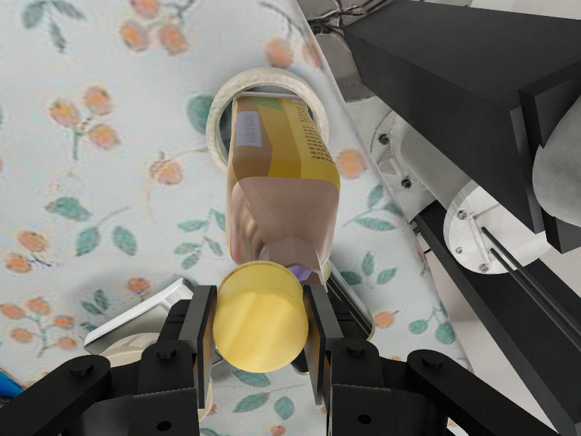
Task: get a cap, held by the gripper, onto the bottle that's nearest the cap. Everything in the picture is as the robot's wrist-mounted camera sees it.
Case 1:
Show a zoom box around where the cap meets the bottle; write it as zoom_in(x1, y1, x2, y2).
zoom_in(120, 206, 350, 436)
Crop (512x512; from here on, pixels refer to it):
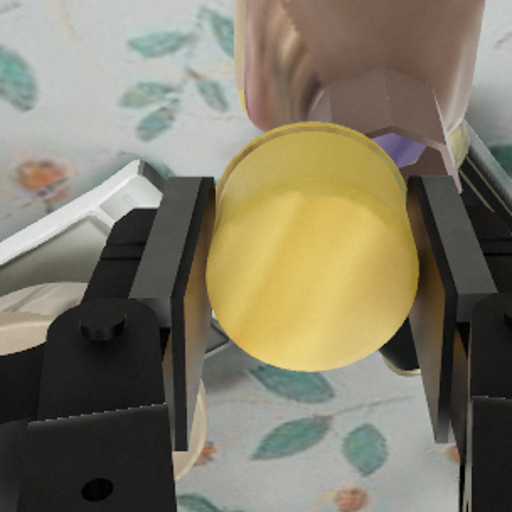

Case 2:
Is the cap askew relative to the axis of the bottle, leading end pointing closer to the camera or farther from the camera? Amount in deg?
farther, 15 degrees

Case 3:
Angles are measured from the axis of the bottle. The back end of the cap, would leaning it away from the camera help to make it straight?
Yes

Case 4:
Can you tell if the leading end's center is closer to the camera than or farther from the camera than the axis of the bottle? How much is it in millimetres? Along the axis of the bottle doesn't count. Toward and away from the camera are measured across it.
closer, 1 mm

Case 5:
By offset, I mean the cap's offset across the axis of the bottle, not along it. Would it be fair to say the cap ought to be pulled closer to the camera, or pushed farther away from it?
pushed

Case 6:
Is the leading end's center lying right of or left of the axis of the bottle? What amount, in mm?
left, 13 mm

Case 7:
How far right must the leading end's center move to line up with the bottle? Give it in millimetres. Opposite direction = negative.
13

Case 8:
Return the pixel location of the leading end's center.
(311, 214)

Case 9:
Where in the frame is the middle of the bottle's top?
(385, 190)

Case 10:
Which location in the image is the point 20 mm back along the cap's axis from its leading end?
(313, 274)

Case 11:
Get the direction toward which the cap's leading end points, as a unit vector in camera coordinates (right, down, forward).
[-0.08, -0.24, 0.97]

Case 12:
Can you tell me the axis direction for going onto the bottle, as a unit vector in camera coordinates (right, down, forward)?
[-0.09, -0.49, 0.87]

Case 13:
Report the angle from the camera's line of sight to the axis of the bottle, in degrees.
40 degrees

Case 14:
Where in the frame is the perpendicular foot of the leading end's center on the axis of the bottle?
(389, 211)

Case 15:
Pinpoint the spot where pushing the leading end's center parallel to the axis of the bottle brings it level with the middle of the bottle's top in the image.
(310, 192)
